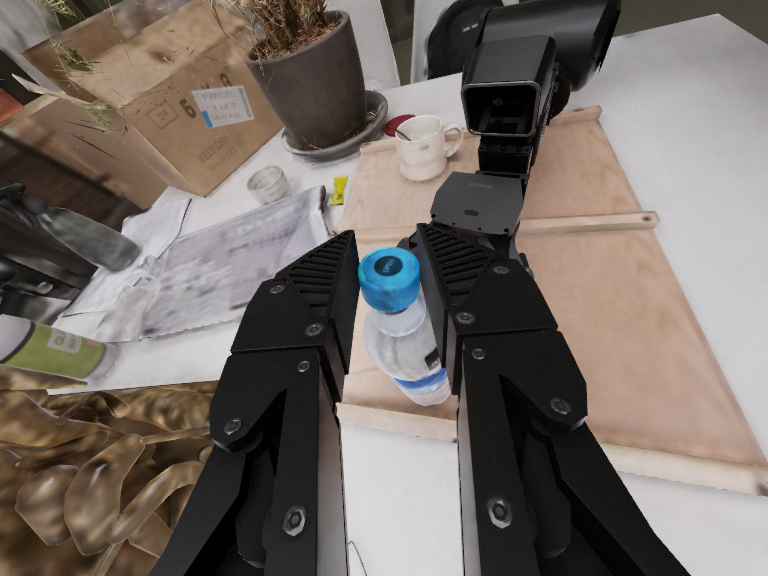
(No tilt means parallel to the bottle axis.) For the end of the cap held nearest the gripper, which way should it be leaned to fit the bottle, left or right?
left
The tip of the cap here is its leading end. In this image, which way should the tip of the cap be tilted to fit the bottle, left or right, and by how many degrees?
Right, 11 degrees
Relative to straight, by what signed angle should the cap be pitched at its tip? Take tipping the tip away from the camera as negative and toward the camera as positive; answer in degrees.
-6°
